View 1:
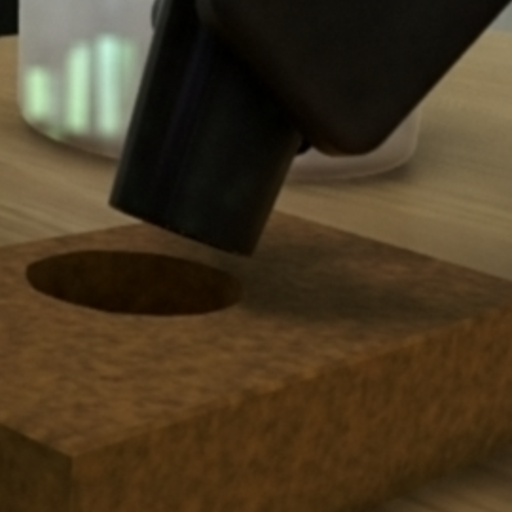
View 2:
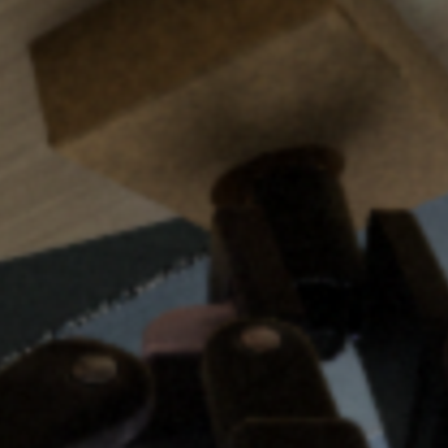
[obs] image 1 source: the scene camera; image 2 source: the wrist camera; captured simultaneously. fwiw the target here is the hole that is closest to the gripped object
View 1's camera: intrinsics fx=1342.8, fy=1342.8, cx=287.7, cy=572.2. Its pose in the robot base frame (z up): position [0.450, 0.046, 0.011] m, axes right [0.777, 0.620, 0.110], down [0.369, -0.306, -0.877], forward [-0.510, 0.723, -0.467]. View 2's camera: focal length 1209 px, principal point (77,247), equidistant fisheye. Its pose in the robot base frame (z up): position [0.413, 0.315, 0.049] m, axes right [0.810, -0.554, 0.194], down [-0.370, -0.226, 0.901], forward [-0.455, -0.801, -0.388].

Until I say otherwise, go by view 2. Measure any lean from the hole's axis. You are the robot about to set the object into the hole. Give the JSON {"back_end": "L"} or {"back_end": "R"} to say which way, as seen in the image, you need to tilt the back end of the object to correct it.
{"back_end": "R"}
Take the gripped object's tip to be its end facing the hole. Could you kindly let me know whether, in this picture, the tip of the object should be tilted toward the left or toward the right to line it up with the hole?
The tip should be tilted toward the left.
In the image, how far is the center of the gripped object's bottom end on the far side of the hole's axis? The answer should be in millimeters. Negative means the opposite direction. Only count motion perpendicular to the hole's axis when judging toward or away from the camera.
-4
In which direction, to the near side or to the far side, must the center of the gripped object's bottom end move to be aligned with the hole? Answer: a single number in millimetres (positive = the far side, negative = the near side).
+4
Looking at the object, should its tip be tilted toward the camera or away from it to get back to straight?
toward
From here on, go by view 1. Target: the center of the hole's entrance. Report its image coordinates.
(136,281)
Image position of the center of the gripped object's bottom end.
(179,233)
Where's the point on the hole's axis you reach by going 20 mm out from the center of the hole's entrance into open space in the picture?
(148,78)
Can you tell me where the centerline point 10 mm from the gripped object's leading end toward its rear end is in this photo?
(212,137)
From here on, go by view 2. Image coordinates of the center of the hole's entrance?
(278,180)
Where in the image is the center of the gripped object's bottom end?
(295,198)
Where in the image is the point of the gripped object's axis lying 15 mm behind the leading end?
(306,273)
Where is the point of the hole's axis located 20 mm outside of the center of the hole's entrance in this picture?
(311,296)
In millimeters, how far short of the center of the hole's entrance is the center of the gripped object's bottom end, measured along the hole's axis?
5 mm
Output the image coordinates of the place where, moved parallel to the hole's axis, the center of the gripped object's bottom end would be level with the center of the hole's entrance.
(286,168)
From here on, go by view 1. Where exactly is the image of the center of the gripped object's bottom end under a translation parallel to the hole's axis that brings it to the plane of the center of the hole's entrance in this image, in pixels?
(176,284)
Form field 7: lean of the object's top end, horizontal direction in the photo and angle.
Right, 14.9°
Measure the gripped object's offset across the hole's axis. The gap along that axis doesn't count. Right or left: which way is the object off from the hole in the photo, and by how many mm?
Right, 4 mm
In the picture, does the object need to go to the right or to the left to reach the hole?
It needs to go to the left.
